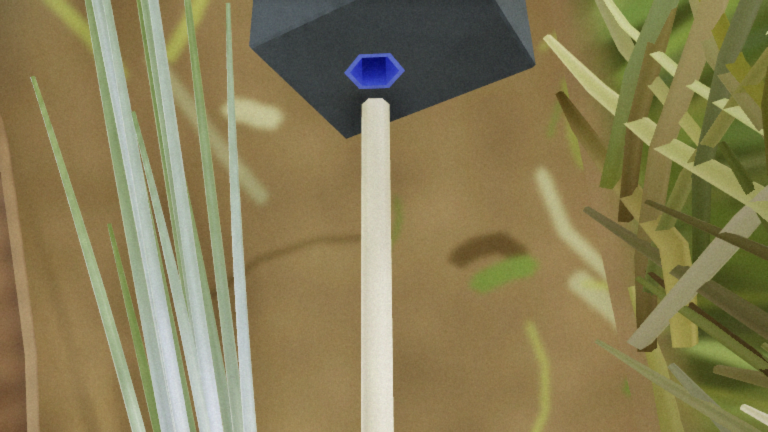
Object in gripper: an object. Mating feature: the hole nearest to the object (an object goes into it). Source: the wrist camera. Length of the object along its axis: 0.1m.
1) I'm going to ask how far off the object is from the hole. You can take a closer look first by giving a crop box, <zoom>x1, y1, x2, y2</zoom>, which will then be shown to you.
<zoom>290, 20, 510, 240</zoom>
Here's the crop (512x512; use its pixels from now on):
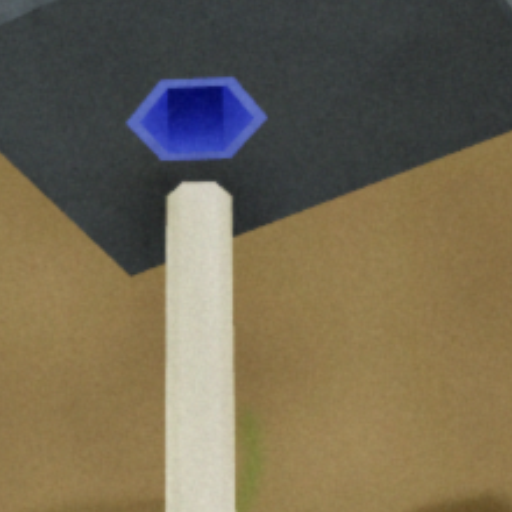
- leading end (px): (199, 196)
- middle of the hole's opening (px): (196, 120)
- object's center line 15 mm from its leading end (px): (200, 381)
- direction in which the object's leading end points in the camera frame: [-0.01, -0.93, 0.37]
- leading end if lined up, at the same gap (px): (197, 154)
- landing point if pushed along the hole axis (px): (198, 162)

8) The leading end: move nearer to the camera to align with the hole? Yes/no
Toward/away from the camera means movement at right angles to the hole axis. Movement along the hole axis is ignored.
yes

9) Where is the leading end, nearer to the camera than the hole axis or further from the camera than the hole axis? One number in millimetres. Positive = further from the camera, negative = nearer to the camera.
5

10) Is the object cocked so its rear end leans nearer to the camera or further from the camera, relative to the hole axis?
further
